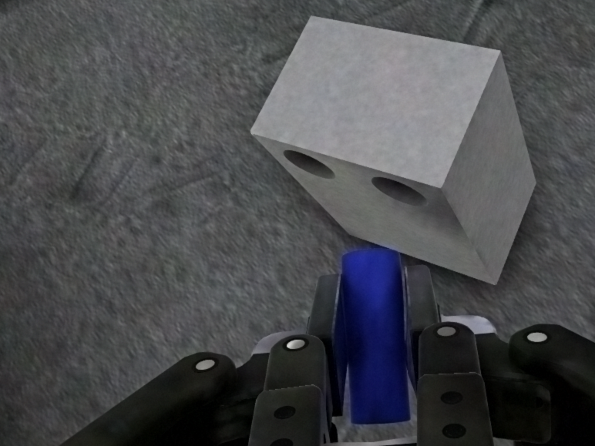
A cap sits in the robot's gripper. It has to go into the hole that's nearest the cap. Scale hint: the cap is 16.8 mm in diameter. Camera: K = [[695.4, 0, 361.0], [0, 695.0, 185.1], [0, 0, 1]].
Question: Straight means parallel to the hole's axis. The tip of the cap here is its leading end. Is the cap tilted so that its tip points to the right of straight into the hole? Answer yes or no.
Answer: no
